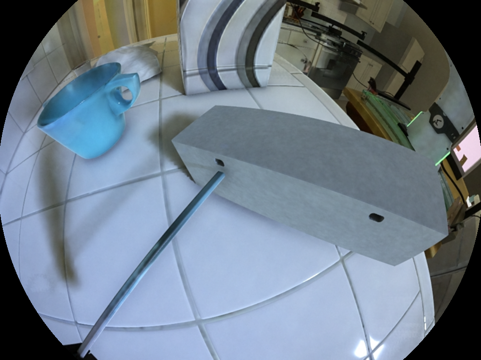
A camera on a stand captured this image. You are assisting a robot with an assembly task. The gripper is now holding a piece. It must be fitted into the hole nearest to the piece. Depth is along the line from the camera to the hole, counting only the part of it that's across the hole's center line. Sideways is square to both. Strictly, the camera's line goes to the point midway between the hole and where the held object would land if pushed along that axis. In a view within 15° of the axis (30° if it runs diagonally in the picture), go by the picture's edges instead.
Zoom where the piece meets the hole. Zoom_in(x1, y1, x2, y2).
zoom_in(160, 140, 260, 240)
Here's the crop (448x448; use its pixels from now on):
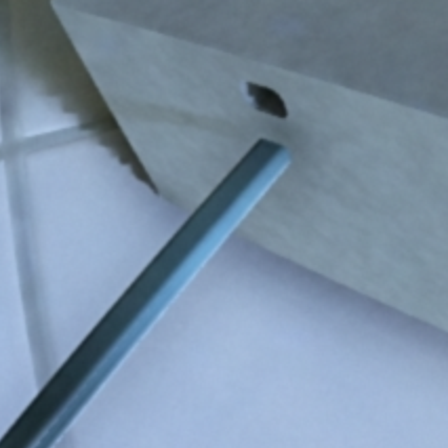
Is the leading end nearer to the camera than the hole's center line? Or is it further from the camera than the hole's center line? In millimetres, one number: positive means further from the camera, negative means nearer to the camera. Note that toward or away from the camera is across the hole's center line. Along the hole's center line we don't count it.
3.4
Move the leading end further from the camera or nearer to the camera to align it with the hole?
nearer
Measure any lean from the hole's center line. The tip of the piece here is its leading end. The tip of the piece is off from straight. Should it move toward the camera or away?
toward
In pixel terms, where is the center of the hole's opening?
(263,99)
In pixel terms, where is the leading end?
(275,150)
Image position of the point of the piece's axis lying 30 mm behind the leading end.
(93,362)
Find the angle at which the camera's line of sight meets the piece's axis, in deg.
61°
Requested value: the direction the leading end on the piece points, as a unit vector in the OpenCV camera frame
[0.53, -0.68, 0.51]
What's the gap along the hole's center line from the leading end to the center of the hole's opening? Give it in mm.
2.0 mm
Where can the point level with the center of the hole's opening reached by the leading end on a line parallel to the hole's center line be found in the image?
(285,138)
